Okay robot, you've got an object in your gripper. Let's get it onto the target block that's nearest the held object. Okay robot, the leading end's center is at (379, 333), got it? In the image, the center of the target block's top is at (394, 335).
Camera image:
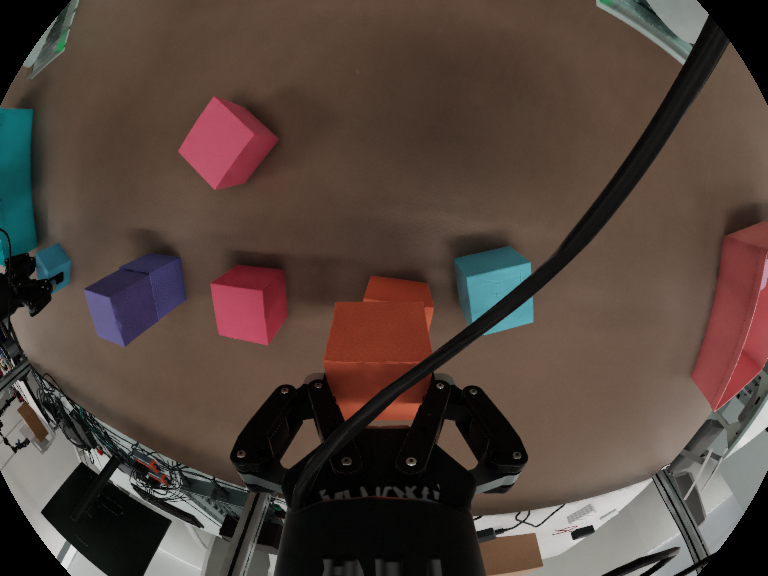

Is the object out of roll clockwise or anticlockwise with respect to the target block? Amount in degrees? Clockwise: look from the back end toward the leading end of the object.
anticlockwise, 6.2°
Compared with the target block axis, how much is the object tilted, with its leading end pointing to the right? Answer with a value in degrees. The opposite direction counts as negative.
-4.0
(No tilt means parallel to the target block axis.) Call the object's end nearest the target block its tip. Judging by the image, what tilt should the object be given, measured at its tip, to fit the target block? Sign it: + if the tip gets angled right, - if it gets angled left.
4.0°
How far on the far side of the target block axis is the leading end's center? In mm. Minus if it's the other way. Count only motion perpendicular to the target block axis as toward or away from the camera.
-21.5
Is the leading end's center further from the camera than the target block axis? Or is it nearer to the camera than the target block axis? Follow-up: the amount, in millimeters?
nearer, 21.5 mm
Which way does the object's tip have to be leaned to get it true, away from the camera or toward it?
Away
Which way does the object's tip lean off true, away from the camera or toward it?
Toward
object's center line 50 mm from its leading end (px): (379, 385)
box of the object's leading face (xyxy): [334, 300, 424, 360]
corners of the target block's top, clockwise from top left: (363, 298), (434, 307), (421, 366), (358, 359)
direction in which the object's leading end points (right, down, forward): [-0.01, -0.54, 0.84]
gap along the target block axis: 32.8 mm
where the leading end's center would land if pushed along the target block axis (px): (382, 312)
